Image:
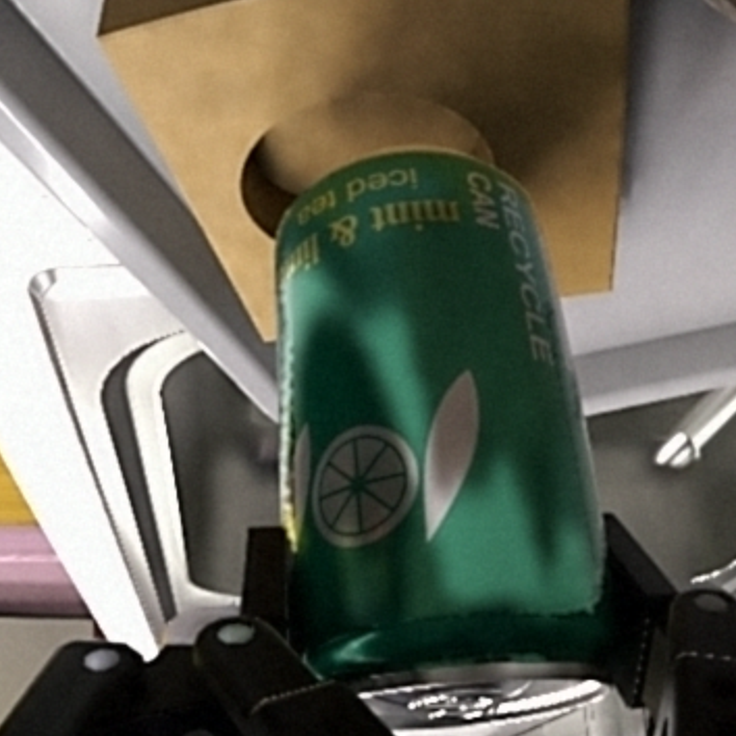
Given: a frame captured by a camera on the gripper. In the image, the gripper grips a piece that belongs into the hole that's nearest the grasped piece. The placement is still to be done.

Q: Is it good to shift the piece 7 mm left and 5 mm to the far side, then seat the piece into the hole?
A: Yes. It's already straight, so go ahead.
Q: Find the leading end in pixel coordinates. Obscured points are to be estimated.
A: (404, 216)
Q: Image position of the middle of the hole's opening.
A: (368, 186)
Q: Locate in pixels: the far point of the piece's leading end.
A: (410, 278)
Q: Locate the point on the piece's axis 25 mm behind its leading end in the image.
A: (417, 309)
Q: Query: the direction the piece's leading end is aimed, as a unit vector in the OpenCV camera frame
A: [-0.03, -0.92, 0.40]
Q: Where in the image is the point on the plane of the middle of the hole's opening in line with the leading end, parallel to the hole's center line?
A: (398, 169)
